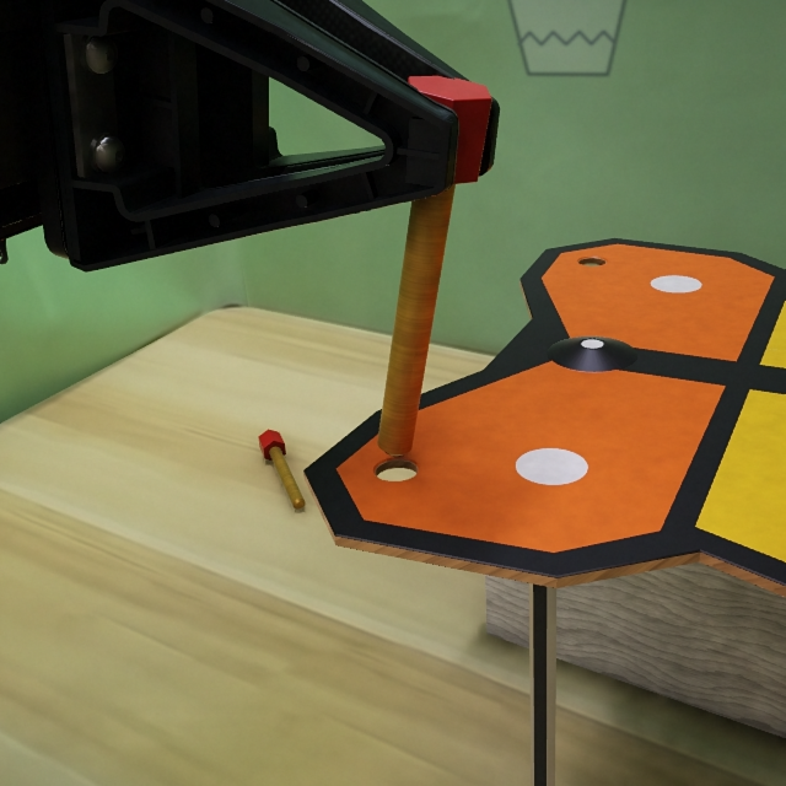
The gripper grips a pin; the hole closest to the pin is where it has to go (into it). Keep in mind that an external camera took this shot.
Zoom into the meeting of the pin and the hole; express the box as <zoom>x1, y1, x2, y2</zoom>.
<zoom>280, 300, 500, 520</zoom>
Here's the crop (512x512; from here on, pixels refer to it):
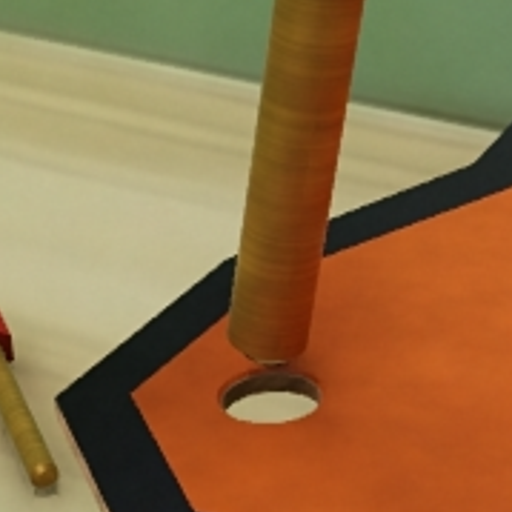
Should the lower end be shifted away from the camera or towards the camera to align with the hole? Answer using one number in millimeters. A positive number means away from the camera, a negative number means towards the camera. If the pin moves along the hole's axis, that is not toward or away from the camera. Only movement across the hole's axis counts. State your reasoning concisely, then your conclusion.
Lower end at (265, 349), hole at (271, 394)
Gap along the axis ≈ 3.8 mm
Pushed straight in, it lands at (267, 382)
Its miss has a component of 12.1 px away from the camera
Scale that way ≈ 5.19 px/mm
Offset = 12.1 / 5.19 = 2.3 mm
Answer: -2.3
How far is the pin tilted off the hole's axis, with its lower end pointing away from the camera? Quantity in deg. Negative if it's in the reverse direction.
+6
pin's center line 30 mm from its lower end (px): (306, 81)
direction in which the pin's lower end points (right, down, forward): [-0.12, 0.84, 0.52]
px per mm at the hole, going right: 10.2
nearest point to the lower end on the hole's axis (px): (268, 361)
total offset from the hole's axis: 2.4 mm
